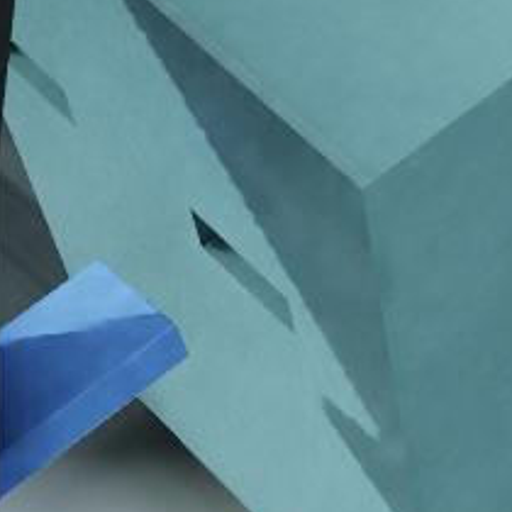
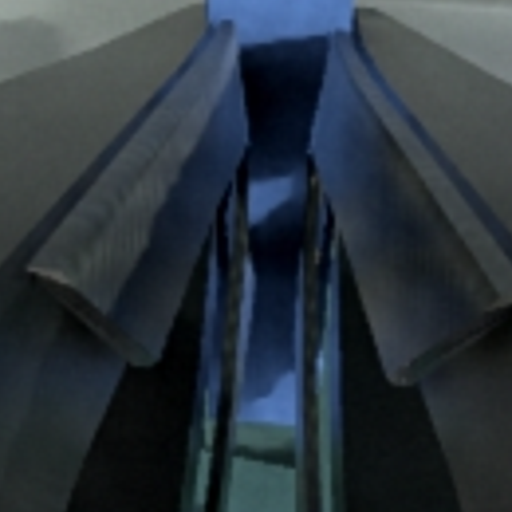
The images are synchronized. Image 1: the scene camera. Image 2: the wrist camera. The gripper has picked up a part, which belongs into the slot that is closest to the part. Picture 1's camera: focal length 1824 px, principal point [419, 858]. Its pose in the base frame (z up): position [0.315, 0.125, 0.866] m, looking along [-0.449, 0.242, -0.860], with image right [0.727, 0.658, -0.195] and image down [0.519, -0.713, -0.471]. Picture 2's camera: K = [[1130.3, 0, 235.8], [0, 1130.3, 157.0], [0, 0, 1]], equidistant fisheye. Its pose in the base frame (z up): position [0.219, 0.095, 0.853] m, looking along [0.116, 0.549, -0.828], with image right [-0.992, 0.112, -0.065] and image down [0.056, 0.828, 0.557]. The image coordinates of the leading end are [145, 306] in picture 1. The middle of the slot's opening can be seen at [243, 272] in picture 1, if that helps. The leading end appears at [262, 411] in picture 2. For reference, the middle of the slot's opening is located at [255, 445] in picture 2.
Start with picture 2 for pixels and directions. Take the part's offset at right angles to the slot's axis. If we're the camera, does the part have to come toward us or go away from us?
away from us
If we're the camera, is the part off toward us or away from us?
toward us
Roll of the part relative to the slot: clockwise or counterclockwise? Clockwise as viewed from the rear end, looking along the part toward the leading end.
Counterclockwise
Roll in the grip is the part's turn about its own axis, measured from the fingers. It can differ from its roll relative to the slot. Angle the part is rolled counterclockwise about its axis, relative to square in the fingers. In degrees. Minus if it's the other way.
0
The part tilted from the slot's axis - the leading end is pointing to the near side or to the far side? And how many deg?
1° to the far side
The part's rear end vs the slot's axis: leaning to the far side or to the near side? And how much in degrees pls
1° to the near side
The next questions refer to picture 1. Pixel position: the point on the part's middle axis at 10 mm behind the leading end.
[23, 394]
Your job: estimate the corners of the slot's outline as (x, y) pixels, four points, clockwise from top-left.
[189, 207], [287, 299], [296, 336], [201, 246]
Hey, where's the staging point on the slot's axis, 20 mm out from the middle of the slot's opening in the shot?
[5, 448]
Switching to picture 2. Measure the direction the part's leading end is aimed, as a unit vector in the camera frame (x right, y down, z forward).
[-0.02, 0.82, 0.57]
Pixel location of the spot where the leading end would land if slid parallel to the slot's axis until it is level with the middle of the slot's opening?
[258, 463]
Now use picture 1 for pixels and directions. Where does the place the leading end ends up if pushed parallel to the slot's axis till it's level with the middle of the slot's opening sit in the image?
[229, 243]
